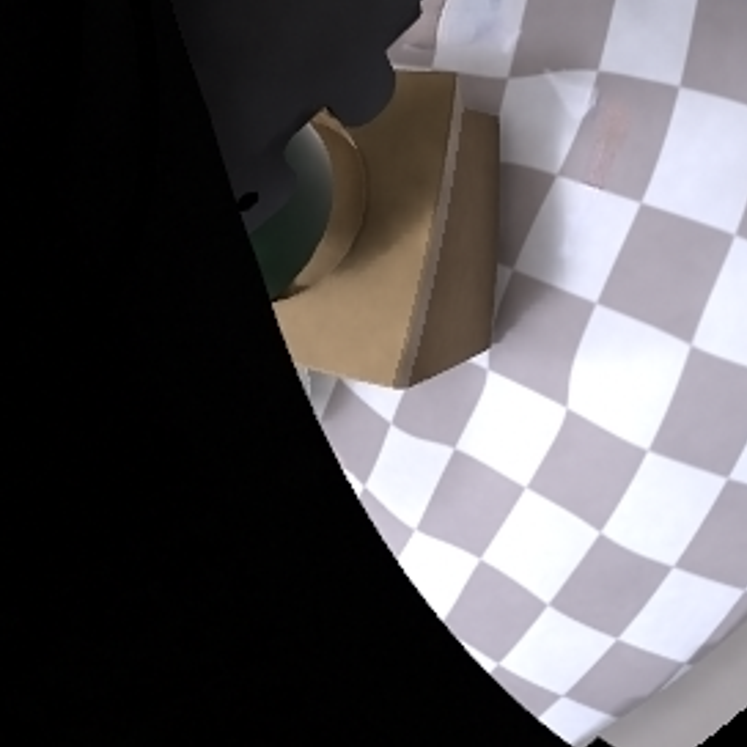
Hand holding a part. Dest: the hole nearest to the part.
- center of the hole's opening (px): (259, 198)
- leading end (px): (219, 207)
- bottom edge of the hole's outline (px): (266, 304)
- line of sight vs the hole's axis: 27.6 degrees
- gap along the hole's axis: 26 mm
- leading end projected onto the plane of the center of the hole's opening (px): (250, 230)
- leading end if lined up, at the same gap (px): (230, 172)
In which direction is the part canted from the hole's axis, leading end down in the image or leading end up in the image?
down
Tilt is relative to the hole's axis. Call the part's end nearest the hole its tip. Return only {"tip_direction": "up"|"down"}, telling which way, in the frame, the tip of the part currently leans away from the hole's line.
{"tip_direction": "down"}
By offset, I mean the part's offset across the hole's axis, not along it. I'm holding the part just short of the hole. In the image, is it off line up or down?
down
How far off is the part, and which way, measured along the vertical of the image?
11 mm toward the bottom
